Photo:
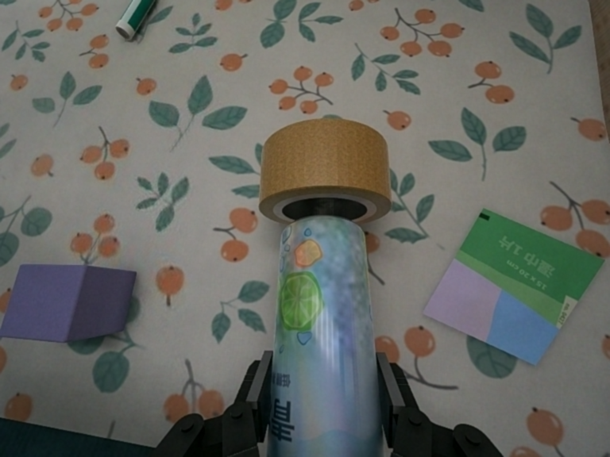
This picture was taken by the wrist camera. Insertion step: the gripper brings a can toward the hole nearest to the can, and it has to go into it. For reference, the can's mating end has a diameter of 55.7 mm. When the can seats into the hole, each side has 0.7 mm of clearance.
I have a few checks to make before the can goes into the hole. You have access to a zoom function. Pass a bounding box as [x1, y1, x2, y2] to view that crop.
[200, 100, 540, 440]
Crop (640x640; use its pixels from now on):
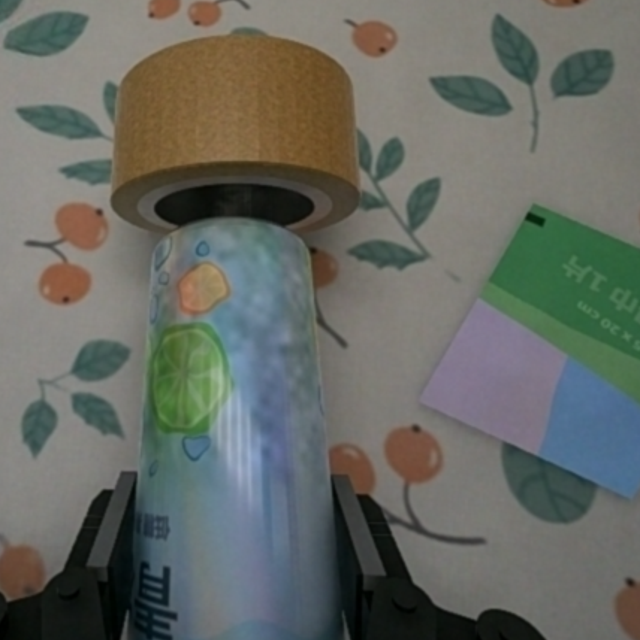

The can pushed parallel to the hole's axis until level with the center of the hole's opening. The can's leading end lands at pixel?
(230, 215)

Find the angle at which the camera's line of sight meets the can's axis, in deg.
64.9

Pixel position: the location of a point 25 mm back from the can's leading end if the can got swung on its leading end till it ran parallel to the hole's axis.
(230, 316)

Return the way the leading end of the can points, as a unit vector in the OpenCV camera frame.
[0.02, -0.90, 0.43]

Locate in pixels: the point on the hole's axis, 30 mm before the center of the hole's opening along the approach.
(233, 294)

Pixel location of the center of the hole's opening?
(233, 211)

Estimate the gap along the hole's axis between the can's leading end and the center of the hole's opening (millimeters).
12.1

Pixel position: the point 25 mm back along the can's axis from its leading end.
(230, 313)

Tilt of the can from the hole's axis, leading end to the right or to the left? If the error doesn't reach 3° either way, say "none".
none

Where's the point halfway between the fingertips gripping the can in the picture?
(233, 505)

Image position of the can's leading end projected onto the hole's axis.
(233, 244)

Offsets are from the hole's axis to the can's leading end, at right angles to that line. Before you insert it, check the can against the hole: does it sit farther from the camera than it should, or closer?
Farther

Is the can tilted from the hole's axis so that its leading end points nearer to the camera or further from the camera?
Further
